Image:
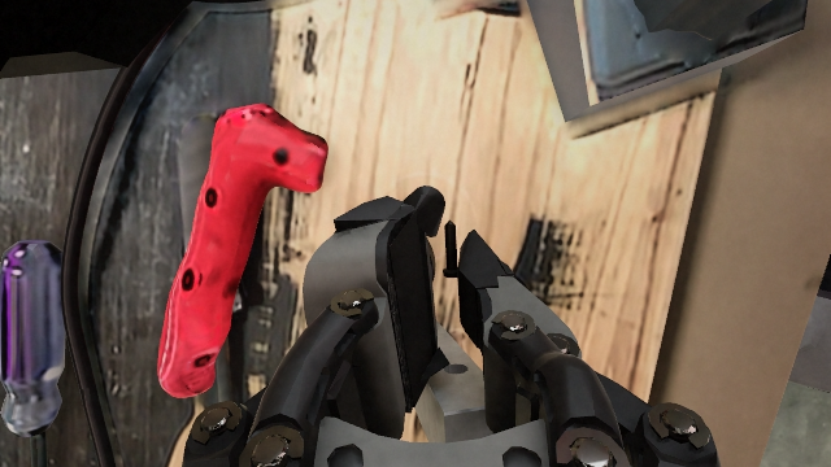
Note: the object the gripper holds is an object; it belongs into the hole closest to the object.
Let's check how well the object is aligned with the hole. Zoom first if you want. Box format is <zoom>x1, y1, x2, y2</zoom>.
<zoom>330, 160, 550, 380</zoom>
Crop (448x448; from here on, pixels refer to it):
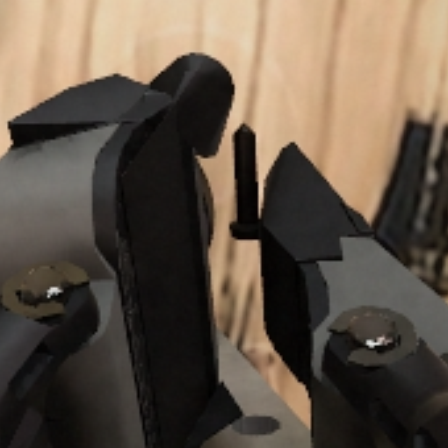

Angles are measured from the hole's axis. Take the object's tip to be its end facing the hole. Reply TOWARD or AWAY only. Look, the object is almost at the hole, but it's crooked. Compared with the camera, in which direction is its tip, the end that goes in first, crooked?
AWAY

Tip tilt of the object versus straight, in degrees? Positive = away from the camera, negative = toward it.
+9.0°
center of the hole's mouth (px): (256, 425)
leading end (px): (249, 235)
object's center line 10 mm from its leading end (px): (246, 177)
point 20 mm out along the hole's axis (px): (249, 307)
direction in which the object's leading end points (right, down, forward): [0.07, 0.97, 0.24]
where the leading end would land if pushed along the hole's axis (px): (259, 425)
